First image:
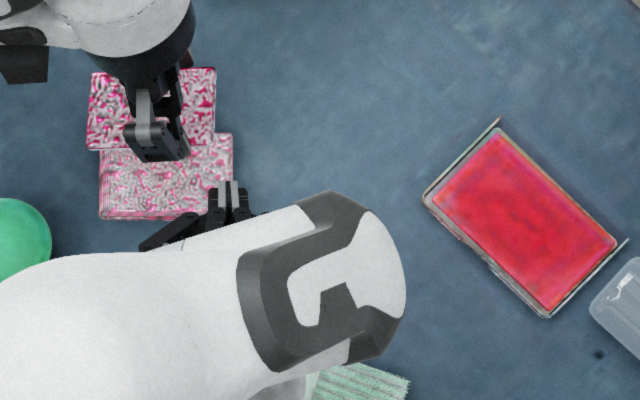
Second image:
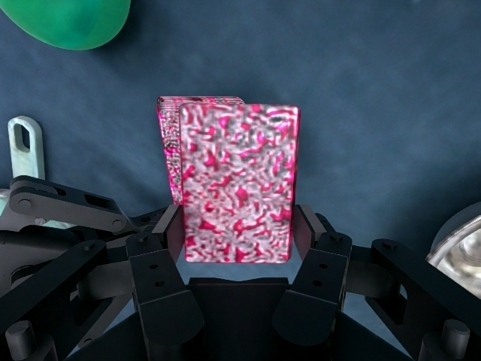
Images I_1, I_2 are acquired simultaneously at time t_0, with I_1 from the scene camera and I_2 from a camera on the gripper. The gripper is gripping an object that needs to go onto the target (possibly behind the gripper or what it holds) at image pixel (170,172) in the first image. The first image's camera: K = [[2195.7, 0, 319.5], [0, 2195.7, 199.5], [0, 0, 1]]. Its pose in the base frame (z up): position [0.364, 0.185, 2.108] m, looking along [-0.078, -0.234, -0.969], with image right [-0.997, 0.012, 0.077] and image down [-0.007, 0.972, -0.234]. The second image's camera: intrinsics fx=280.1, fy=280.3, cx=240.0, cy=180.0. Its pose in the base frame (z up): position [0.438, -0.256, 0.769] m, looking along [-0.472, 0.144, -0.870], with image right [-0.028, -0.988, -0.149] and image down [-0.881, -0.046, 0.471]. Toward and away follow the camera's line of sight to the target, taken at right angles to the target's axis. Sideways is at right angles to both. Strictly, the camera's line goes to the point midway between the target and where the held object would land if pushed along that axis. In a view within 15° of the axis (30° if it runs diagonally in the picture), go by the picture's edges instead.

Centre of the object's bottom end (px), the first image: (153, 108)
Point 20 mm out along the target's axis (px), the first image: (170, 165)
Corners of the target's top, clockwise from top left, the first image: (107, 131), (233, 132), (233, 213), (106, 212)
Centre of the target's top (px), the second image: (205, 170)
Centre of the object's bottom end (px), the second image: (241, 189)
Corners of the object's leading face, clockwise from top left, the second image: (182, 105), (300, 106), (291, 260), (190, 259)
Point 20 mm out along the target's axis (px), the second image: (197, 183)
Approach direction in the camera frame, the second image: [0.15, -0.47, 0.87]
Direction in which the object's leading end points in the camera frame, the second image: [0.00, -0.28, 0.96]
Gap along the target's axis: 46.1 mm
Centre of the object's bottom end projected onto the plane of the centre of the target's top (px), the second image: (250, 155)
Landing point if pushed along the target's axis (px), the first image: (152, 126)
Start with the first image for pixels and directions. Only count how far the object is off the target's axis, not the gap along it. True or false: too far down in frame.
False
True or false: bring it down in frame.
True
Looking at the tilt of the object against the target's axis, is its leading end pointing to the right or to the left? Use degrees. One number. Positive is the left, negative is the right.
-12
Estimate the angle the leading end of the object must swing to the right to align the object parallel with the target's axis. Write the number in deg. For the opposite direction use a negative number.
-12
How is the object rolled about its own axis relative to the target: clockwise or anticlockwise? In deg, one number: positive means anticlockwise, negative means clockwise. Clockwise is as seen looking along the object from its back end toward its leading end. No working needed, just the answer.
-1
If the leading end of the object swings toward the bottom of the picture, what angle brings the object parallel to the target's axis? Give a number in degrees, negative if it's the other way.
-9
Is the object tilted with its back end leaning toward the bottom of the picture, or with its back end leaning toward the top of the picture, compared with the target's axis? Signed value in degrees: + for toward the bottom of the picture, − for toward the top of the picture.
-9
